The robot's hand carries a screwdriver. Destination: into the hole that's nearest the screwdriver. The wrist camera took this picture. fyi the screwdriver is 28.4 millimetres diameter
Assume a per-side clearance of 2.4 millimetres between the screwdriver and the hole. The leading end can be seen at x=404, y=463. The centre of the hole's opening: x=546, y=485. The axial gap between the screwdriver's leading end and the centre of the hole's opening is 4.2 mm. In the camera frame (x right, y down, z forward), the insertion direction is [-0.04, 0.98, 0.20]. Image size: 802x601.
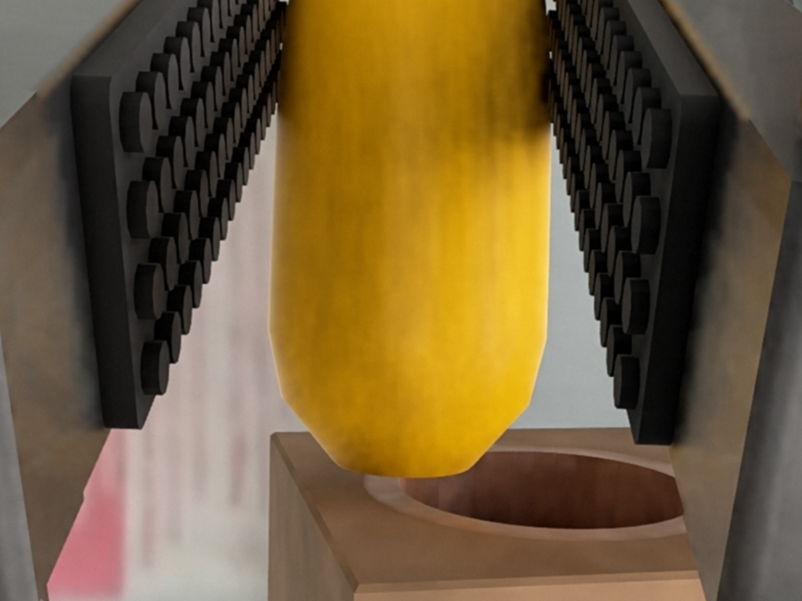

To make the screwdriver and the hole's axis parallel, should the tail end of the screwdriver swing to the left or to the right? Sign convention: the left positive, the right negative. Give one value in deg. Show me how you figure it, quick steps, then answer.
Leading end at x=404, y=463
30 mm back along its center line: x=409, y=171
If it were straight, that would be at x=414, y=172
The difference has a component of 5.2 px to the left
At about 9.96 px/mm, that's 5.2 / 9.96 = 0.5 mm
Its tail end leans asin(0.5 / 30) = 1° that way, so its leading end points to the right
Final answer: -1

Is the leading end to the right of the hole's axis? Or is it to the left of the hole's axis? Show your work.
Leading end at x=404, y=463, hole at x=546, y=485
Gap along the axis ≈ 4.2 mm
Pushed straight in, it lands at x=402, y=502
Its miss has a component of 142.8 px to the left
Scale that way ≈ 9.22 px/mm
Offset = 142.8 / 9.22 = 15.5 mm
Final answer: Left

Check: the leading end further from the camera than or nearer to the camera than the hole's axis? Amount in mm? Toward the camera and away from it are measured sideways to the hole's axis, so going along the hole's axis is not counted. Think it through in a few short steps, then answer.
Leading end at x=404, y=463, hole at x=546, y=485
Gap along the axis ≈ 4.2 mm
Pushed straight in, it lands at x=402, y=502
Its miss has a component of 23.8 px nearer to the camera
Scale that way ≈ 2.4 px/mm
Offset = 23.8 / 2.4 = 9.9 mm
Final answer: Nearer, 9.9 mm

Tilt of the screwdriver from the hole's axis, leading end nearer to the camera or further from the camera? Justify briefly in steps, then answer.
If it were straight, the screwdriver would be seen about 76° from end-on
It's seen about 78° from end-on
Its tail end leans 78 - 76 = 2° further from the camera, so its leading end points nearer to the camera
Final answer: Nearer
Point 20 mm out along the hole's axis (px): x=557, y=308
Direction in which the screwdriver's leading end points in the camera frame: [-0.02, 0.98, 0.17]
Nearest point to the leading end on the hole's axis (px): x=548, y=449
